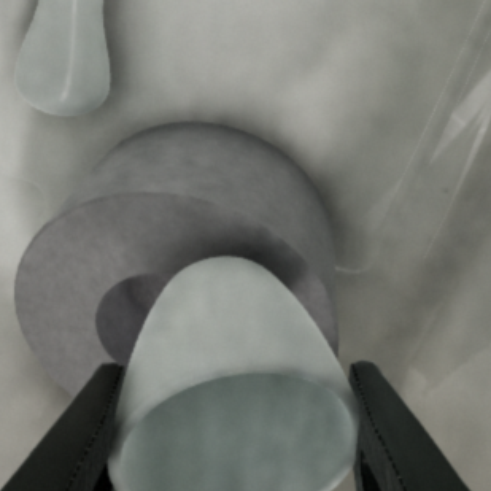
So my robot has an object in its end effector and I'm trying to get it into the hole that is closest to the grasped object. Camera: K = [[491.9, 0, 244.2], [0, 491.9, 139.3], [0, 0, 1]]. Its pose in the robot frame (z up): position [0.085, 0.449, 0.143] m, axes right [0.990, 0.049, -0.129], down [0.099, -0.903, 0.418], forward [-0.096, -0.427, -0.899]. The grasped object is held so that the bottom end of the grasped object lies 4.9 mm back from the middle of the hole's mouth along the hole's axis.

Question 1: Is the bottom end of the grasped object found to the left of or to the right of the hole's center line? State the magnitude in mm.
Right, 9.4 mm
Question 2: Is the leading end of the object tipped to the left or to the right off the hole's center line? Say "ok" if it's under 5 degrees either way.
Left
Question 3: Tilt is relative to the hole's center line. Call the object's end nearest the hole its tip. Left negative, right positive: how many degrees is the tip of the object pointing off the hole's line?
-15°
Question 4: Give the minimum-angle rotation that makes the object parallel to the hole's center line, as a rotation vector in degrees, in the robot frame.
[1, -15, 0]
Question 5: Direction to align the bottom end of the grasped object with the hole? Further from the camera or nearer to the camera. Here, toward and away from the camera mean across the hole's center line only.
Further
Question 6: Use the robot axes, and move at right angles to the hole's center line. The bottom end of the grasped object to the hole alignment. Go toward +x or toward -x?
-x
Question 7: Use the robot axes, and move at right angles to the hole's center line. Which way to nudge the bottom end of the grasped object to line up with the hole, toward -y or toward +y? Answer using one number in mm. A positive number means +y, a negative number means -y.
-19.1
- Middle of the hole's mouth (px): (171, 335)
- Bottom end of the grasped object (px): (220, 300)
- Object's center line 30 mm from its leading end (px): (235, 417)
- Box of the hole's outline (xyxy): [95, 273, 248, 390]
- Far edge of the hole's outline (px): (157, 386)
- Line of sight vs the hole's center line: 49 degrees
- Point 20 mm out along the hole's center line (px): (148, 402)
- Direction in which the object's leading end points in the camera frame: [-0.14, -0.42, 0.90]
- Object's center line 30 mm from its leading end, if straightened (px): (192, 417)
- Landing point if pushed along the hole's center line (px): (223, 286)
